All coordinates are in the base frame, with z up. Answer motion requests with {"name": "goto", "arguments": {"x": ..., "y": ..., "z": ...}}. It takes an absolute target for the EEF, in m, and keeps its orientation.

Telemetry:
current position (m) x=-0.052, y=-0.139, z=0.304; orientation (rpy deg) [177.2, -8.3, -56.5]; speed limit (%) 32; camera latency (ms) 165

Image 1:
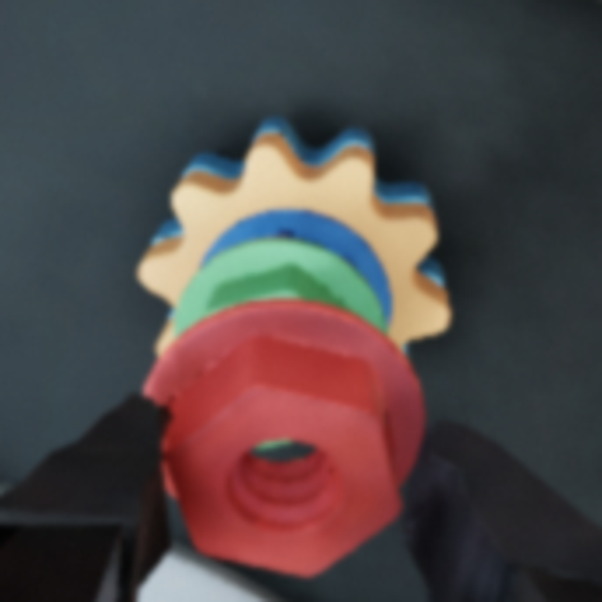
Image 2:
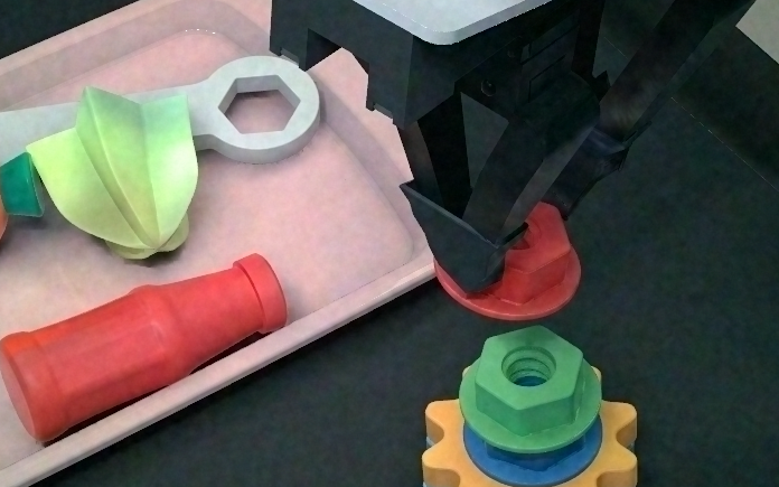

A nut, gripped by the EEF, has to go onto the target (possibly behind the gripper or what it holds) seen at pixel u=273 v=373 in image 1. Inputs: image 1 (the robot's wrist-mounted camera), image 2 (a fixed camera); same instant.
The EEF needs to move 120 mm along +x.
{"name": "goto", "arguments": {"x": 0.068, "y": -0.139, "z": 0.304}}

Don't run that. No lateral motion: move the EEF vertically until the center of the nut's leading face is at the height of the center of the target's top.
{"name": "goto", "arguments": {"x": -0.052, "y": -0.139, "z": 0.278}}

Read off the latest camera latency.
165 ms
